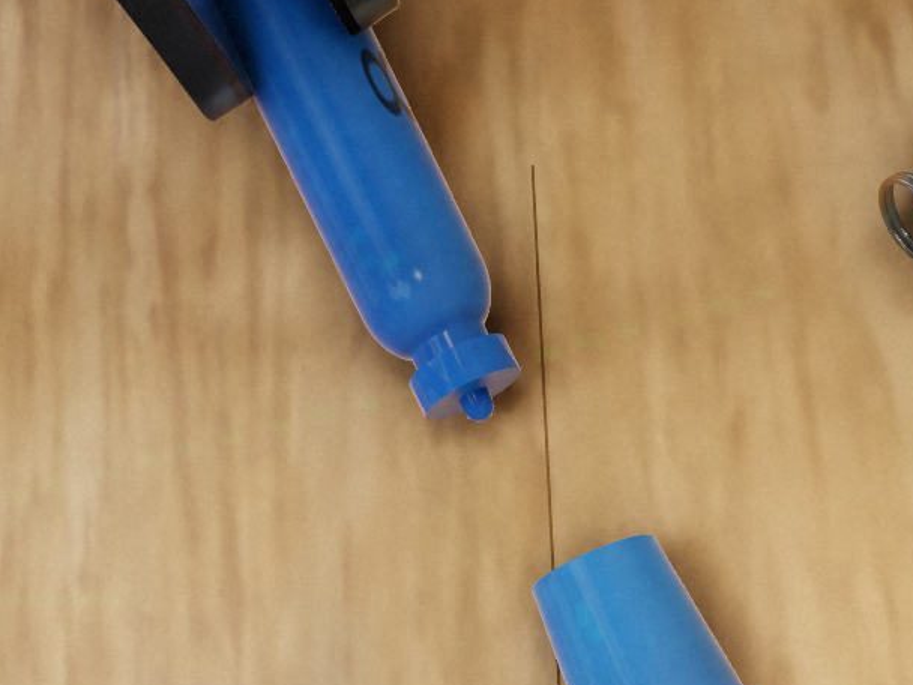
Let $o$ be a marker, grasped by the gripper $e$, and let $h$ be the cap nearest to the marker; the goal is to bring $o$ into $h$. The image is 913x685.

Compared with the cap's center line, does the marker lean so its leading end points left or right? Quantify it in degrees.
right, 1 degree
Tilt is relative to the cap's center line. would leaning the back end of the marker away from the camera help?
yes
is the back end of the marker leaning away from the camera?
no
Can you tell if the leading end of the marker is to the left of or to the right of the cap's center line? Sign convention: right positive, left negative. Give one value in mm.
-4.3
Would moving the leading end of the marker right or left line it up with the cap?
right
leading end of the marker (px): x=485, y=419
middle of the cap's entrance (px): x=591, y=563
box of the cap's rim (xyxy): [535, 535, 648, 589]
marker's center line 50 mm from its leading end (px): x=321, y=83
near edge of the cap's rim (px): x=588, y=552
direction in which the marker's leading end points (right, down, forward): [0.40, 0.90, -0.16]
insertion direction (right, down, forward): [0.35, 0.90, -0.27]
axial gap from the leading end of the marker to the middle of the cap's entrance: 21.9 mm
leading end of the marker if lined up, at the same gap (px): x=516, y=402
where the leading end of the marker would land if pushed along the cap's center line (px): x=558, y=579
